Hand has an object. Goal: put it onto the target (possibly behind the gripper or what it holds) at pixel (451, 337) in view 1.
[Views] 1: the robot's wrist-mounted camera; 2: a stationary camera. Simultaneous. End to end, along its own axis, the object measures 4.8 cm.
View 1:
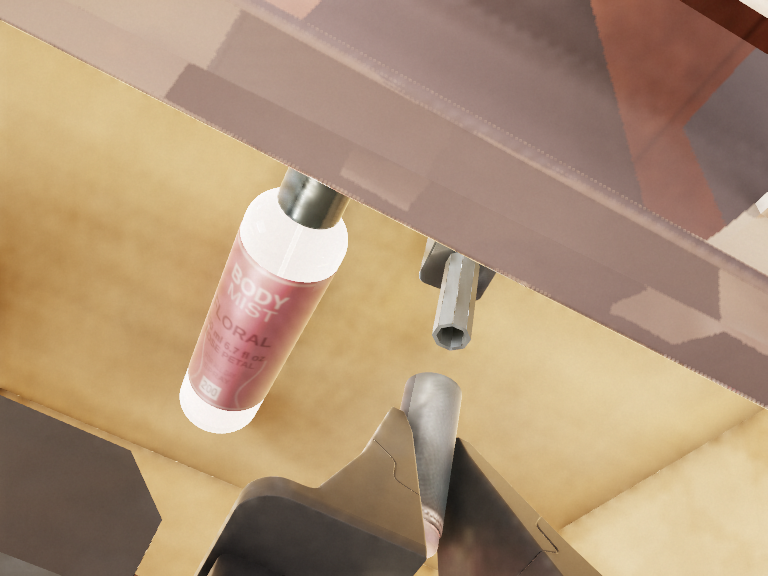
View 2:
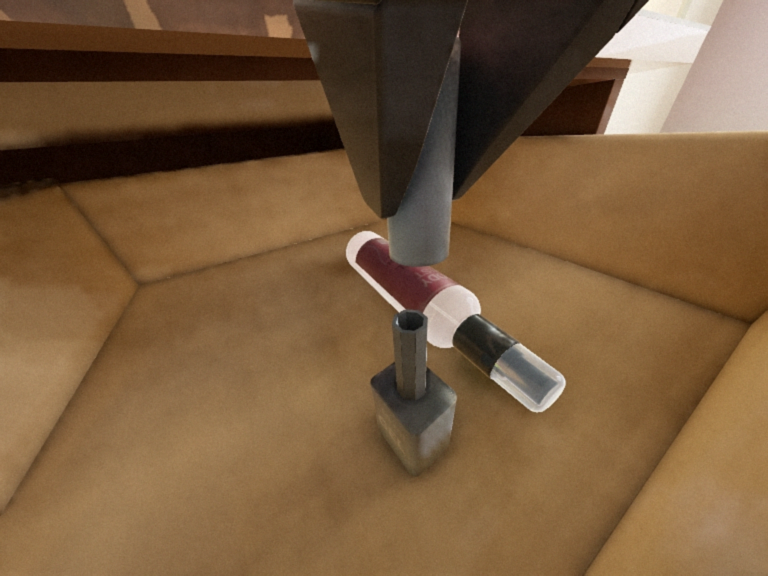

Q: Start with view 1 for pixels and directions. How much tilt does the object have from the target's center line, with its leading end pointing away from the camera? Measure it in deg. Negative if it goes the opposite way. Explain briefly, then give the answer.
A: Leading end at (433, 391)
20 mm back along its center line: (422, 448)
If it were straight, that would be at (423, 448)
The difference has a component of 0.7 px further from the camera
At about 2.12 px/mm, that's 0.7 / 2.12 = 0.3 mm
Its tail end leans asin(0.3 / 20) = 1° that way, so its leading end points nearer to the camera
Answer: -1
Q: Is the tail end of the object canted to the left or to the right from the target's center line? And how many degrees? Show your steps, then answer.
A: Leading end at (433, 391)
20 mm back along its center line: (422, 448)
If it were straight, that would be at (423, 448)
The difference has a component of 0.5 px to the left
At about 3.7 px/mm, that's 0.5 / 3.7 = 0.1 mm
Its tail end leans asin(0.1 / 20) = 0° that way
Answer: 0°
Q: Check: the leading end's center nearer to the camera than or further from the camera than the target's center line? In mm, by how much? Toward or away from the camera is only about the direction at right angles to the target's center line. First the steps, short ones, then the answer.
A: View 1: leading end at (433, 391), target at (451, 337)
View 2: leading end at (418, 252), target at (409, 320)
Let g be the gap along the axis, d the offset away from view 1's camera, and s the offset to the right in view 1
s ≈ -2.8 mm
In view 1 it looks 16.8 mm out along the axis: 0.71 g + 0.7 d + 0.01 s = 16.8
In view 2 it looks 3.0 mm across the axis (right is positive): -0.84 d - 0.55 s = 3.0
Solving: g = 25.4 mm, d = -1.7 mm
Answer: 1.7 mm nearer
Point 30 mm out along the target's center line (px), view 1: (440, 409)
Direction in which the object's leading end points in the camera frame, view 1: [0.20, -0.65, 0.73]
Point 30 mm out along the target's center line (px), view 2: (408, 240)
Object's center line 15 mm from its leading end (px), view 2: (418, 199)
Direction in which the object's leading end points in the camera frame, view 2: [0.09, 0.83, 0.55]
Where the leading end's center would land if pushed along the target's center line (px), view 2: (418, 318)
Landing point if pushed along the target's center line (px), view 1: (443, 332)
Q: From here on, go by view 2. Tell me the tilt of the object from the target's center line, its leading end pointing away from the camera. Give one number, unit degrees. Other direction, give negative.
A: -1
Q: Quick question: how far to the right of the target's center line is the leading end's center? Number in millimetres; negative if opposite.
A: 2.9
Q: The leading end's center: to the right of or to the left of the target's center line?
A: Right
